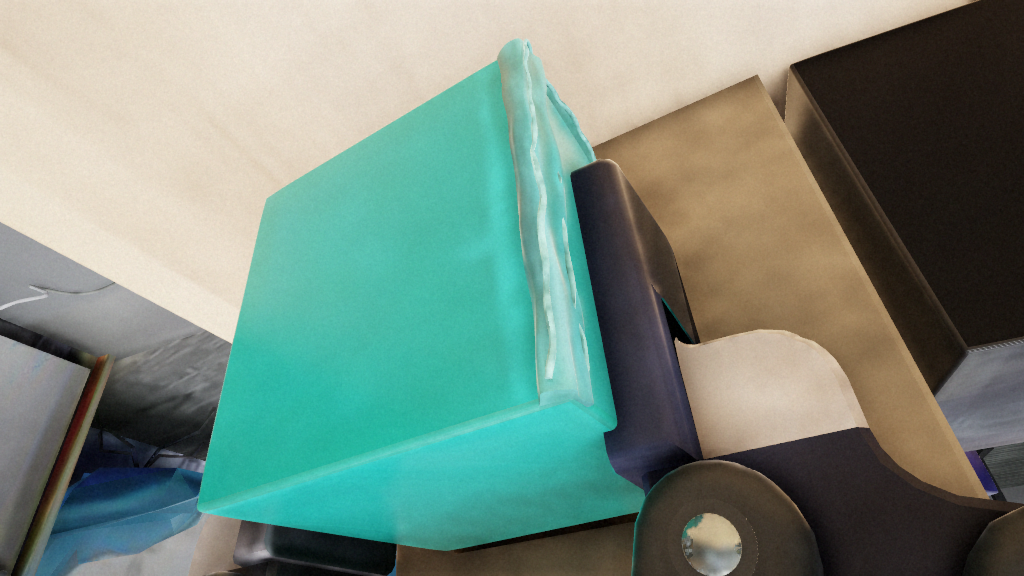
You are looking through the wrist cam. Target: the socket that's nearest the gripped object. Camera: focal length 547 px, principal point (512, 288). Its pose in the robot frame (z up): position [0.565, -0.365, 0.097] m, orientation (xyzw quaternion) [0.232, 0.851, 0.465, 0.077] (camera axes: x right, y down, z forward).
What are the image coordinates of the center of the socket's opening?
(558, 394)

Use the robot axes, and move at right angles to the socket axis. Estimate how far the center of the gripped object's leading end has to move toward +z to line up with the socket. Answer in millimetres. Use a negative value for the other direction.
-2.0

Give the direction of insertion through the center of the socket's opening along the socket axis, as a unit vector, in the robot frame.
[0.00, 1.00, 0.00]

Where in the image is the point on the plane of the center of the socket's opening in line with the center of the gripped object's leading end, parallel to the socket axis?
(570, 401)

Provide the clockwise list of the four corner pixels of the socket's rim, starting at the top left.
(448, 322), (652, 249), (725, 505), (453, 554)

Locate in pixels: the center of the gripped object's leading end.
(550, 385)

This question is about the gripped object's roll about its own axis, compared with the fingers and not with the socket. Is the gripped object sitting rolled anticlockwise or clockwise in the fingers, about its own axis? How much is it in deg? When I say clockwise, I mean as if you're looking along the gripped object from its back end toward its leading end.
anticlockwise, 1 degree

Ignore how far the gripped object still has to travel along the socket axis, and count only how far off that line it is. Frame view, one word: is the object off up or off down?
down

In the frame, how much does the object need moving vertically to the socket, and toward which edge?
1.8 mm, toward the top edge

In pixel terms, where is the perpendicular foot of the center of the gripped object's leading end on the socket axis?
(537, 378)

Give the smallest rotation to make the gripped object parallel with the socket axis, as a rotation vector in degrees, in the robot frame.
[0, 0, -3]

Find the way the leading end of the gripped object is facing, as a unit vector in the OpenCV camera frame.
[0.51, 0.45, 0.74]

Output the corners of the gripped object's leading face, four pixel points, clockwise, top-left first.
(441, 316), (645, 233), (722, 495), (445, 552)

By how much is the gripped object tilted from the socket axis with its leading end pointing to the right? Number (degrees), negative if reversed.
3

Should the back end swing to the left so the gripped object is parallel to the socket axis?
no

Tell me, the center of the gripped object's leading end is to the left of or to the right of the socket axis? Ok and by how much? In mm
right, 2.3 mm

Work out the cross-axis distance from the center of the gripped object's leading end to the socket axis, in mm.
2.9 mm
